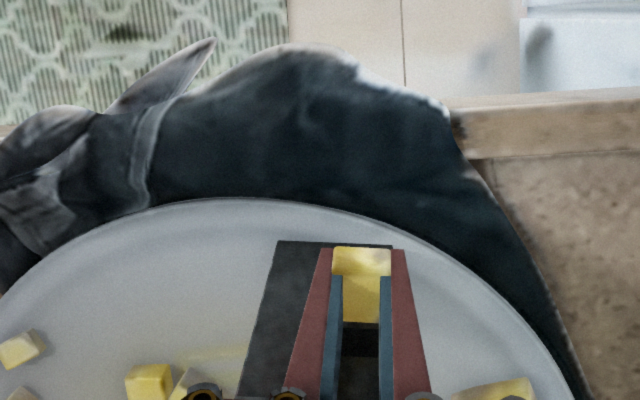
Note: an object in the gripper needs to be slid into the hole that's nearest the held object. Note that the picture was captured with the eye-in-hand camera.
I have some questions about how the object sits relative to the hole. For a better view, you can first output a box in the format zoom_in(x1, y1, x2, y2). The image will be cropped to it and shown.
zoom_in(290, 220, 460, 390)
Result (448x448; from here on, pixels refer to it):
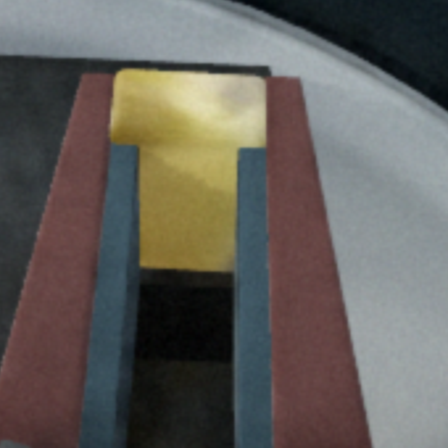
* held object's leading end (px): [183, 235]
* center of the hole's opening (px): [177, 321]
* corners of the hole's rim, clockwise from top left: [84, 281], [267, 289], [279, 365], [79, 356]
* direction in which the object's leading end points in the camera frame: [-0.01, 0.86, 0.51]
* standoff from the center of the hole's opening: 6 mm
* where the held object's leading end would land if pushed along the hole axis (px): [180, 283]
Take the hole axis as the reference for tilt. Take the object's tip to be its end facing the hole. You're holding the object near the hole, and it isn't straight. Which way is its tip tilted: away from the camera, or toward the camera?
away
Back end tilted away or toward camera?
toward
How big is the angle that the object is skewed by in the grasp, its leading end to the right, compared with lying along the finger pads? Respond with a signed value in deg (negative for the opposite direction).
-2
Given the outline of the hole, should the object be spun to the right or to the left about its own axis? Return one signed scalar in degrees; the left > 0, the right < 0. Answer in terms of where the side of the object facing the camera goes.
-3
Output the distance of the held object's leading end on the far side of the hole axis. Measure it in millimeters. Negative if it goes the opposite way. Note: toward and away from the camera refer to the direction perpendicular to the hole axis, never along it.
9
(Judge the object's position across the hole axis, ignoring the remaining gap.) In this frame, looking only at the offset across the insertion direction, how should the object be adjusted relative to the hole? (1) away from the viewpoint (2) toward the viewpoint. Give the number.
2
